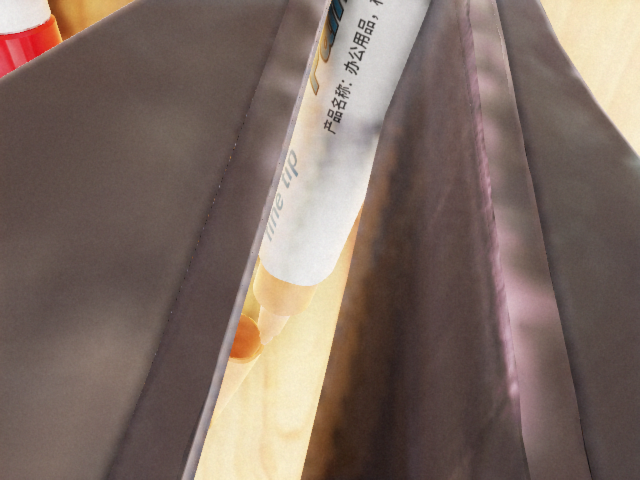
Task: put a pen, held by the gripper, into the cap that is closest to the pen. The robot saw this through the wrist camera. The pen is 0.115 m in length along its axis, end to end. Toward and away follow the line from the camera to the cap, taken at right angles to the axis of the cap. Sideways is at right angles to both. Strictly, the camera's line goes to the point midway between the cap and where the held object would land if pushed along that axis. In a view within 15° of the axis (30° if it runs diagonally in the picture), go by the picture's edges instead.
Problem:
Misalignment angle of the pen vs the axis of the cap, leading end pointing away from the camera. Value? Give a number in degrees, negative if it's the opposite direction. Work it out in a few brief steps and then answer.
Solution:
If it were straight, the pen would be seen about 43° from end-on
It's seen about 37° from end-on
Its rear end leans 43 - 37 = 6° nearer to the camera, so its leading end points further from the camera
Final answer: 6
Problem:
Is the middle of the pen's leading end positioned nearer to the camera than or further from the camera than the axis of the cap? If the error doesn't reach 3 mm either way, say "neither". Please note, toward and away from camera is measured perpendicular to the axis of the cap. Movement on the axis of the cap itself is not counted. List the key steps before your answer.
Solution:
Leading end at [263, 342], cap at [234, 334]
Gap along the axis ≈ 4.7 mm
Pushed straight in, it lands at [254, 357]
Its miss has a component of 8.8 px nearer to the camera
Scale that way ≈ 4.02 px/mm
Offset = 8.8 / 4.02 = 2.2 mm
Final answer: neither
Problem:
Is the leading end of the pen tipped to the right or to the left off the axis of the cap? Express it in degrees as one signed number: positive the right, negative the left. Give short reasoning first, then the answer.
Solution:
Leading end at [263, 342]
50 mm back along its center line: [343, 126]
If it were straight, that would be at [399, 132]
The difference has a component of 50.5 px to the left
At about 7.41 px/mm, that's 50.5 / 7.41 = 6.8 mm
Its rear end leans asin(6.8 / 50) = 8° that way, so its leading end points to the right
Final answer: 8
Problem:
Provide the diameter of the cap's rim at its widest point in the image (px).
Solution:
57 px
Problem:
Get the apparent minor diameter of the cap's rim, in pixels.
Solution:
43 px
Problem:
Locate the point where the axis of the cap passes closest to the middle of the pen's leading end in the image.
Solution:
[242, 319]
